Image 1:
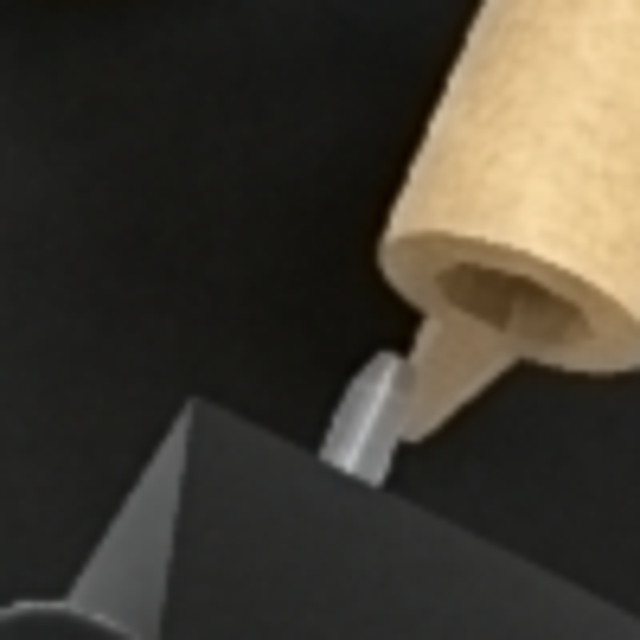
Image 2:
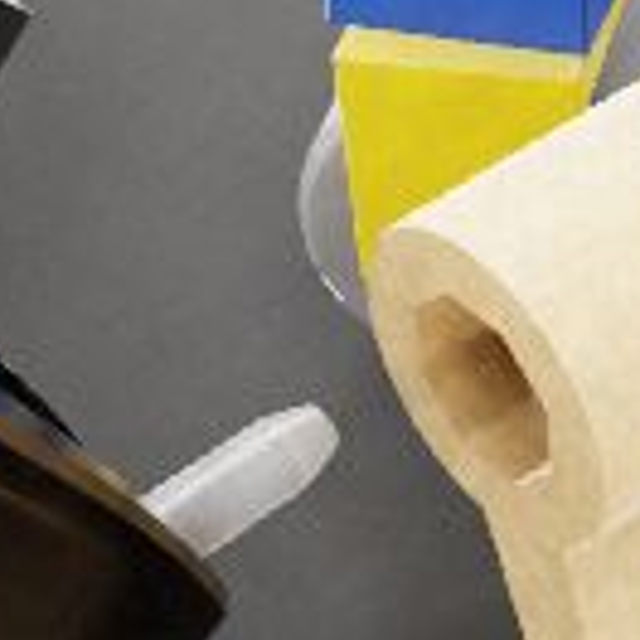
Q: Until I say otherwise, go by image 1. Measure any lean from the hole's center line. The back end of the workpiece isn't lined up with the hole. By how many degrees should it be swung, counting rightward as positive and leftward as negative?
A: +3°

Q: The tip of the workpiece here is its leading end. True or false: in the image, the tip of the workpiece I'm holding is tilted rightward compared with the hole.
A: True

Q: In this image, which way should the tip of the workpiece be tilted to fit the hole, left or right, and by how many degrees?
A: Left, 3 degrees

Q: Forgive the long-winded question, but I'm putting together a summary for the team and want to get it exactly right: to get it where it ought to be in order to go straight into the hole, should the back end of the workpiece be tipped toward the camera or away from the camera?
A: Toward

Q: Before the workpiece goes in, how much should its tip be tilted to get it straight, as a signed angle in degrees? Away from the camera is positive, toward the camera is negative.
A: +4°

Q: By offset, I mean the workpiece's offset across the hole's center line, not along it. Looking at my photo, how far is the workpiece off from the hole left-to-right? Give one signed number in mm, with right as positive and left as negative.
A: -8 mm

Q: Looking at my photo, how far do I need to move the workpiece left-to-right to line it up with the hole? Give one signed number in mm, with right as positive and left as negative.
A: +8 mm
